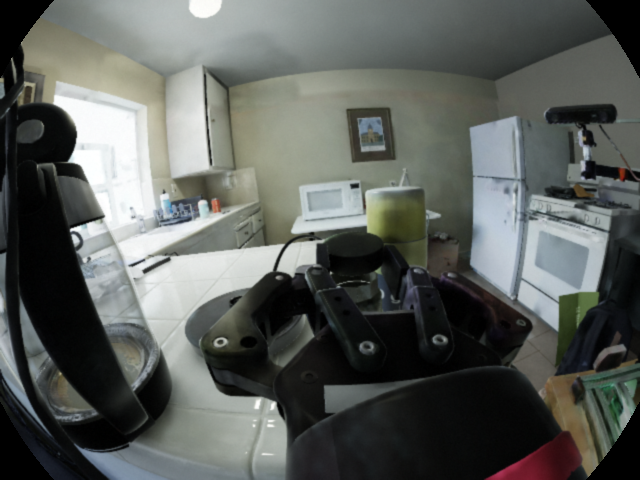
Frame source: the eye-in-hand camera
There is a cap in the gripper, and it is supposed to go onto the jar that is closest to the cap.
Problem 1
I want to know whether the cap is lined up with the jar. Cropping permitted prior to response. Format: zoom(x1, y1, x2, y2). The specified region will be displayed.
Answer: zoom(290, 200, 400, 310)
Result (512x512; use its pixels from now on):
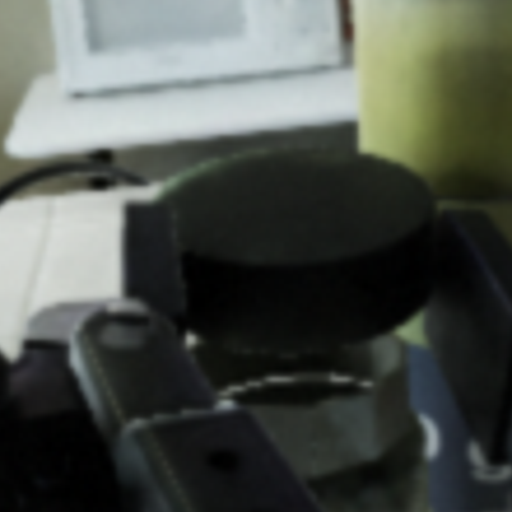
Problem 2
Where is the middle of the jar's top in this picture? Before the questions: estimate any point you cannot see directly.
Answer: (290, 357)
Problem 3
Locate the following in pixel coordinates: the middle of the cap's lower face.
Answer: (294, 282)
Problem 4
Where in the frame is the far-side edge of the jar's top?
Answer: (287, 313)
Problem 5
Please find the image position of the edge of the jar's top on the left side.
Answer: (169, 366)
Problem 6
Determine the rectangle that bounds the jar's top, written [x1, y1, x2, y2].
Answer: [170, 312, 408, 411]
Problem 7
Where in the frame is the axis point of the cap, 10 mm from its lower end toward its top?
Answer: (291, 224)
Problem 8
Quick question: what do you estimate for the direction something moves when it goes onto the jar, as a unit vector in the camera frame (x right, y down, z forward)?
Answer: [0.11, 0.96, 0.25]
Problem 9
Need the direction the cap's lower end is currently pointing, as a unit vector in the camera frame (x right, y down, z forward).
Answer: [0.11, 0.91, 0.40]
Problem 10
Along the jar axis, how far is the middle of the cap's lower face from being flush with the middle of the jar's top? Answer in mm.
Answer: 12.0 mm
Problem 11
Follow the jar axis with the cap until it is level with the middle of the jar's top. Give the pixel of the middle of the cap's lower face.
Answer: (299, 352)
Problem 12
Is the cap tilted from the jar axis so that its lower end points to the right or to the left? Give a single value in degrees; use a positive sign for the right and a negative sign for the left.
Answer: -1
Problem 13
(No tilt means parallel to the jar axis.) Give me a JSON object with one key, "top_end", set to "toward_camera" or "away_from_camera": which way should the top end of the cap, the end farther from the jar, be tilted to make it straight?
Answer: {"top_end": "away_from_camera"}
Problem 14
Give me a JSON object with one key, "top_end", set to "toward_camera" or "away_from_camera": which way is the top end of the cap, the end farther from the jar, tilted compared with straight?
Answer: {"top_end": "toward_camera"}
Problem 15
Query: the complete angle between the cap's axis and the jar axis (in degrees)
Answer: 9
